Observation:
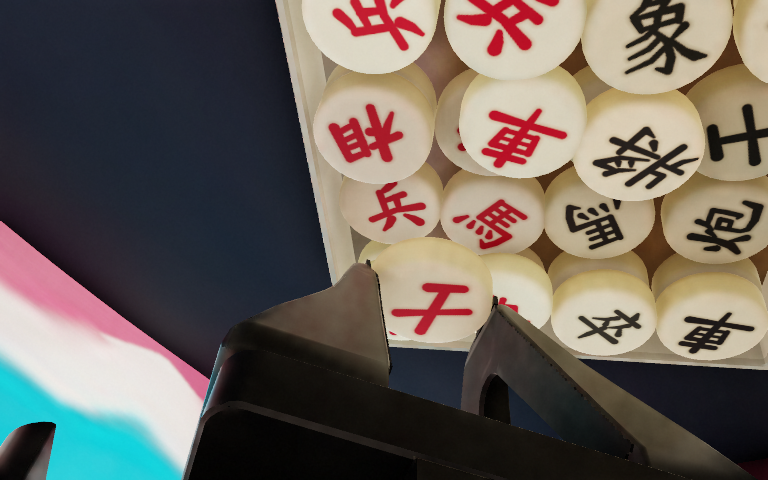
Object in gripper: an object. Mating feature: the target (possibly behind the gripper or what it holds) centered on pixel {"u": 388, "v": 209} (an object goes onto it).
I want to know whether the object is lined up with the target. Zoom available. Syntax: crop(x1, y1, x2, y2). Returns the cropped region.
crop(250, 10, 640, 400)
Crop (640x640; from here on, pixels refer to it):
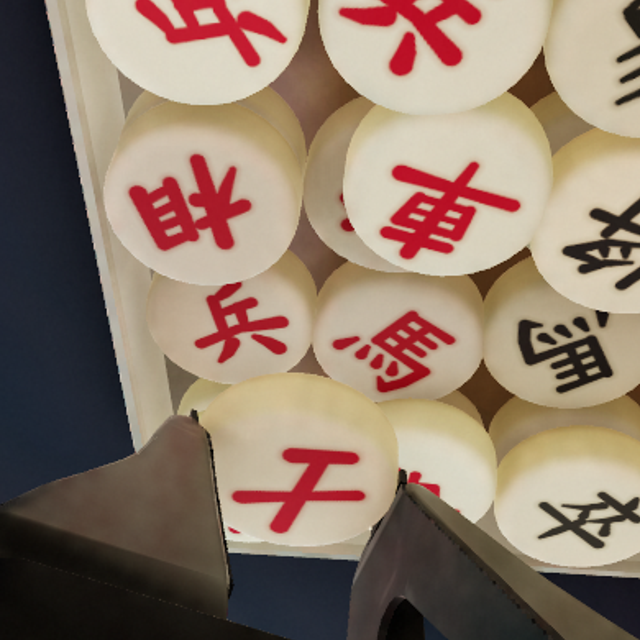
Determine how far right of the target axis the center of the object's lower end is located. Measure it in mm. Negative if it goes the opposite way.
+12.6
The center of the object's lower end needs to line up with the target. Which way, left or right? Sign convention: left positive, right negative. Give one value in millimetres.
+12.6
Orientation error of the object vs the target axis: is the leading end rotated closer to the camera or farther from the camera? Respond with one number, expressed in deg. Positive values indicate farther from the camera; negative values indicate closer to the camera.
-2
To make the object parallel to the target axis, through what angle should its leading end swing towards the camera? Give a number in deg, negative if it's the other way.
-2
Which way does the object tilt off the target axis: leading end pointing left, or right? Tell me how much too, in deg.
left, 1°
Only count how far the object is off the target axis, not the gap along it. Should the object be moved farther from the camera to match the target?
Yes
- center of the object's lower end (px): [297, 436]
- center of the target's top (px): [227, 327]
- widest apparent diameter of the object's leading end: 199 px
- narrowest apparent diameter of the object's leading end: 132 px
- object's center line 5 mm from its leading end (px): [294, 465]
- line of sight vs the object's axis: 48°
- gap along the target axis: 28.2 mm
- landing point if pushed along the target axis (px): [317, 299]
